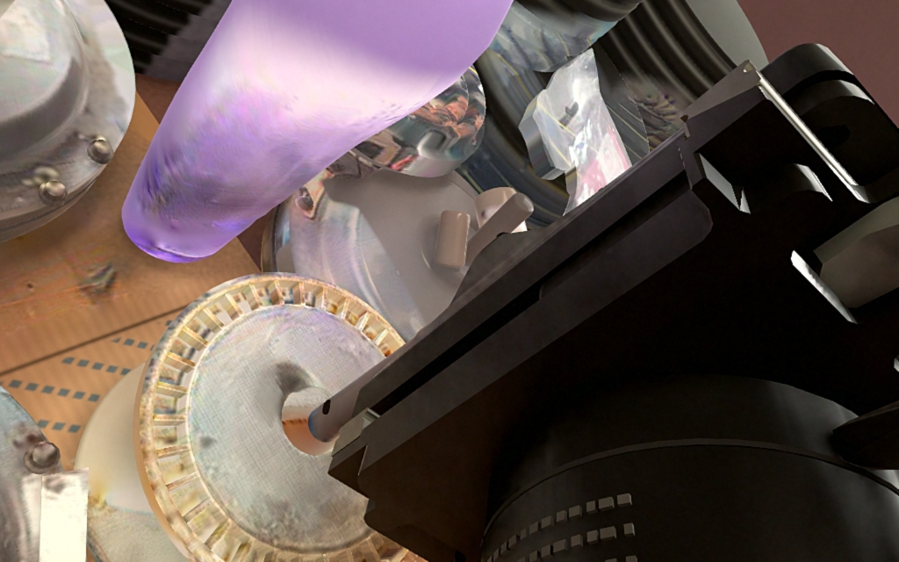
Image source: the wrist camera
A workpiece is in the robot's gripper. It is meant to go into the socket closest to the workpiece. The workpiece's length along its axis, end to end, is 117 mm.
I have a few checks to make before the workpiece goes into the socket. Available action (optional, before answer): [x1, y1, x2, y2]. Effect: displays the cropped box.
[250, 360, 400, 510]
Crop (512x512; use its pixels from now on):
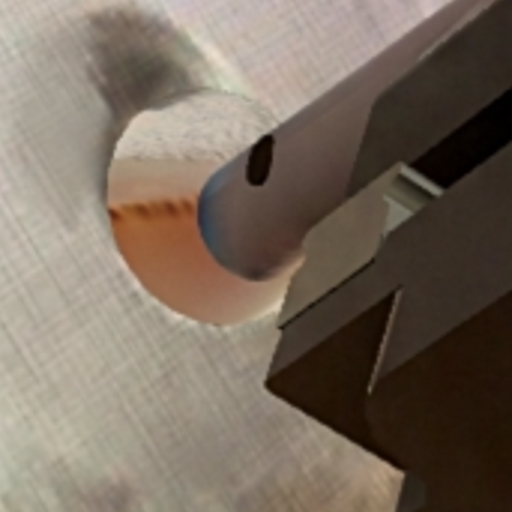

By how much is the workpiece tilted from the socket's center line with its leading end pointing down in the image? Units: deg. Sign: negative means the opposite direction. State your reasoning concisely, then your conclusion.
Leading end at (250, 222)
10 mm back along its center line: (297, 190)
If it were straight, that would be at (298, 197)
The difference has a component of 5.8 px up in the image
At about 9.19 px/mm, that's 5.8 / 9.19 = 0.6 mm
Its rear end leans asin(0.6 / 10) = 3° that way, so its leading end points down in the image
Answer: +3
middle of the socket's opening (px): (217, 204)
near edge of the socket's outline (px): (121, 256)
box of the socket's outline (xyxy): [106, 88, 321, 325]
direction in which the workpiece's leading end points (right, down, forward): [-0.62, 0.48, 0.61]
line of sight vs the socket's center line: 34°
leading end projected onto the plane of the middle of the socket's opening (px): (236, 230)
